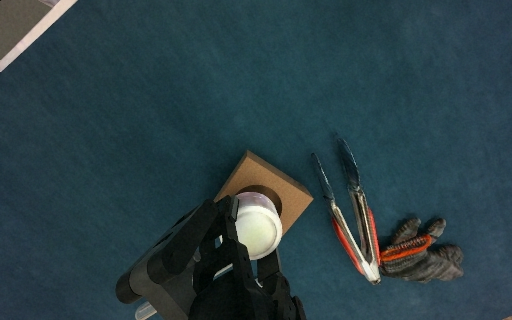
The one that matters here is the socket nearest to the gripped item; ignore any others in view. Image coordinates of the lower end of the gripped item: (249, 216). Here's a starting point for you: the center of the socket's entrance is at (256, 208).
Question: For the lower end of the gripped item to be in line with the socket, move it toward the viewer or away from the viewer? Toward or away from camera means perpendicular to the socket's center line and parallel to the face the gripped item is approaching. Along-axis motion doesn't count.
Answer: Toward

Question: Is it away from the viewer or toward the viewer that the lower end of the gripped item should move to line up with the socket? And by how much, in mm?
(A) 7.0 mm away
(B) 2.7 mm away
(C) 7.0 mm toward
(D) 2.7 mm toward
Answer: D

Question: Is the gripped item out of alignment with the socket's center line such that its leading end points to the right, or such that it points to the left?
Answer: Left

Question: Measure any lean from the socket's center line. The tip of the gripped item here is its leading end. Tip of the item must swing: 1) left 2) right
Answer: 2
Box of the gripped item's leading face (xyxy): [222, 191, 275, 239]
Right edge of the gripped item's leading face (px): (275, 214)
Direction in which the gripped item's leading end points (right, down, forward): [-0.09, -0.23, 0.97]
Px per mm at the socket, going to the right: 0.9
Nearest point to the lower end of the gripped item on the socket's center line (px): (256, 213)
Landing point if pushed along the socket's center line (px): (249, 211)
